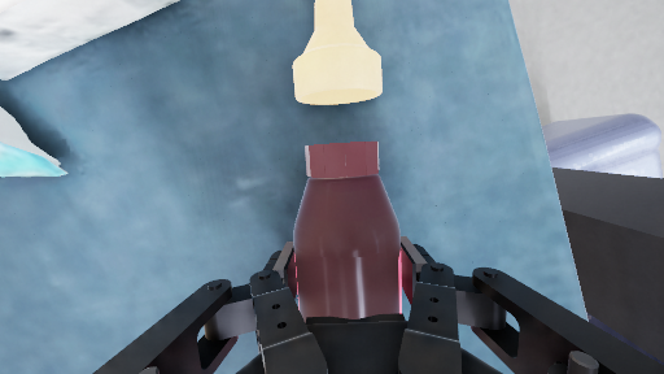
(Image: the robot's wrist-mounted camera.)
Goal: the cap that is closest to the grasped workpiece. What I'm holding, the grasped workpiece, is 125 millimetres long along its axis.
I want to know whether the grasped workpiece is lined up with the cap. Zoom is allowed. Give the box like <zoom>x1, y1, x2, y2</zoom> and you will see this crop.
<zoom>180, 10, 530, 360</zoom>
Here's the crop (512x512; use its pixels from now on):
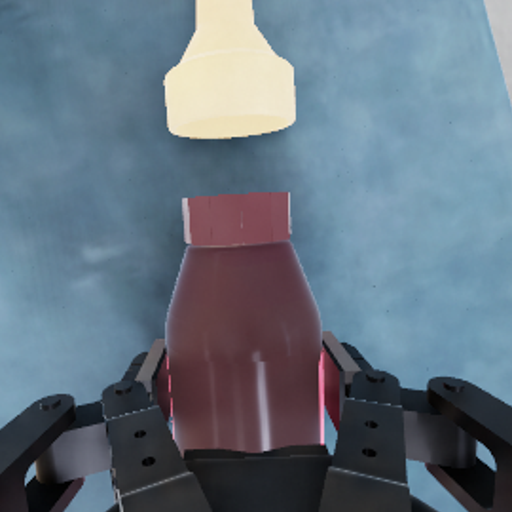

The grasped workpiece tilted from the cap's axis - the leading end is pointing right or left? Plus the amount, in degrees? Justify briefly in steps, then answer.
Leading end at [236, 195]
50 mm back along its center line: [243, 334]
If it were straight, that would be at [244, 333]
The difference has a component of 1.6 px left
At about 2.73 px/mm, that's 1.6 / 2.73 = 0.6 mm
Its rear end leans asin(0.6 / 50) = 1° that way, so its leading end points right
So: 1 degree right
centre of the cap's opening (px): [231, 127]
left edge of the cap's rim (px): [175, 132]
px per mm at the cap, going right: 2.9
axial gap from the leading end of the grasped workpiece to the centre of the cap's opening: 22.9 mm
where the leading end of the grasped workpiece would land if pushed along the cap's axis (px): [231, 126]
